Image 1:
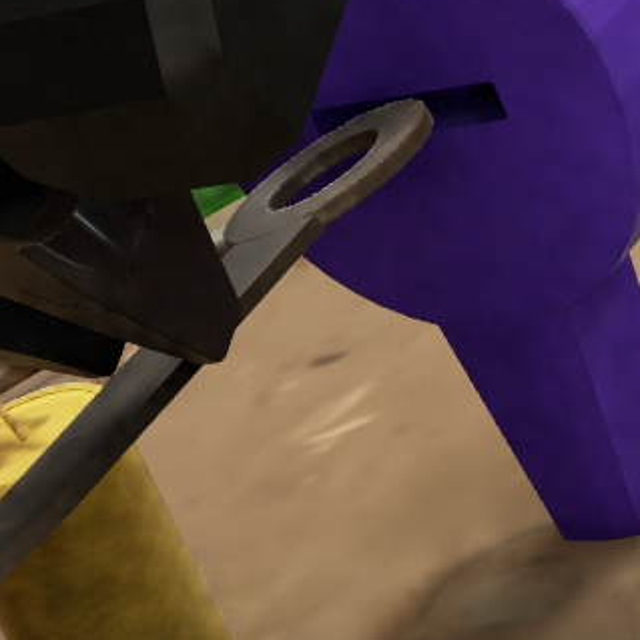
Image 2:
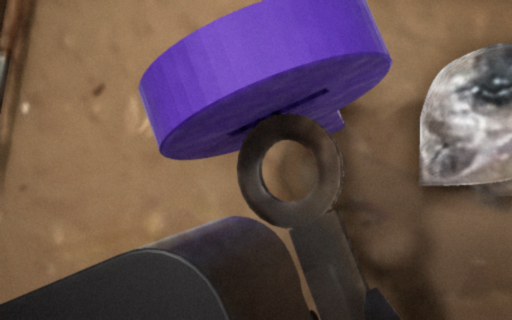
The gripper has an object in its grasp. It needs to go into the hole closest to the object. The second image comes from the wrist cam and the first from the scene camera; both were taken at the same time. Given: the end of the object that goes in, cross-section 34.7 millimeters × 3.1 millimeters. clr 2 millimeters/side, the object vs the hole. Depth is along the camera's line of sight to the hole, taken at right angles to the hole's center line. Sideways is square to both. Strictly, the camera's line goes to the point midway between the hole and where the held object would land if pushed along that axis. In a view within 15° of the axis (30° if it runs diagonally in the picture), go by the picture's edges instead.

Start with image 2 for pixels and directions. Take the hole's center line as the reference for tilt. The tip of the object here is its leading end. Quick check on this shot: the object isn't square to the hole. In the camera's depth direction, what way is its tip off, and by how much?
Toward the camera, 2°
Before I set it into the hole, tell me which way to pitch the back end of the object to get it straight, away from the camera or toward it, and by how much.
Toward the camera by 2°
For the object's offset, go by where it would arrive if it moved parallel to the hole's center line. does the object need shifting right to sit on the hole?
yes
